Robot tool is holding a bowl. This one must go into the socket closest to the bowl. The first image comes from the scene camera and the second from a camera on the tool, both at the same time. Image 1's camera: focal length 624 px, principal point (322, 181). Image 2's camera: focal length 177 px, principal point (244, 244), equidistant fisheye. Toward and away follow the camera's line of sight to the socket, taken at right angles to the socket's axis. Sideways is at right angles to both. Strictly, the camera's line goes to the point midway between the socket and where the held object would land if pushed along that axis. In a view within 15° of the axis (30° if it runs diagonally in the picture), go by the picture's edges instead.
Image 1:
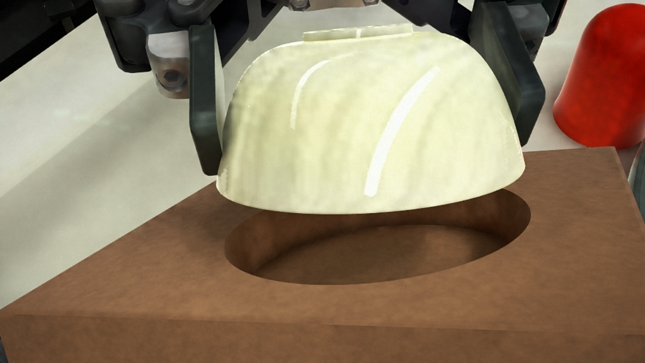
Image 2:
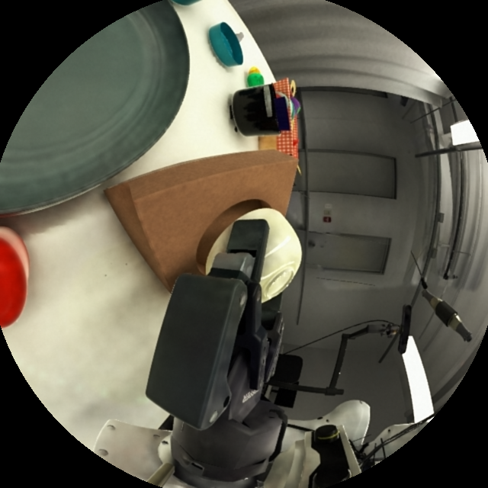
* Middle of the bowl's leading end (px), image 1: (367, 170)
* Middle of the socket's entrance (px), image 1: (372, 220)
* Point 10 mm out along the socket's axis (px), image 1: (367, 186)
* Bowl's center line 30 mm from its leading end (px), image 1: (359, 59)
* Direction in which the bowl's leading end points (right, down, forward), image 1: [0.09, 0.97, 0.25]
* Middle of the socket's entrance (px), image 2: (239, 242)
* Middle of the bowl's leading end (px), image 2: (250, 253)
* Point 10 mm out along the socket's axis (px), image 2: (246, 250)
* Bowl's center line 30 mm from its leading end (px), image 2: (273, 277)
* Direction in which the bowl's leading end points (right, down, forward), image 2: [-0.57, -0.57, 0.59]
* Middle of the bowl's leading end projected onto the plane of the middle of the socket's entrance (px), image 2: (239, 242)
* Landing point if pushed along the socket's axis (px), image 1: (374, 220)
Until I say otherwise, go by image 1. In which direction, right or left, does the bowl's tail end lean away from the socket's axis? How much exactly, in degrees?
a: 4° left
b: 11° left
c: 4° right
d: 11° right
c
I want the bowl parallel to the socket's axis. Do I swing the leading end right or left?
Right
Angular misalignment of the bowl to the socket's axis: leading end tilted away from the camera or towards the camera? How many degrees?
Towards, 1°
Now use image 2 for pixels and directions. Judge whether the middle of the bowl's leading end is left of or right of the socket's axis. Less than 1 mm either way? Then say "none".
none
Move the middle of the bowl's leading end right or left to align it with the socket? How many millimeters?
0 mm
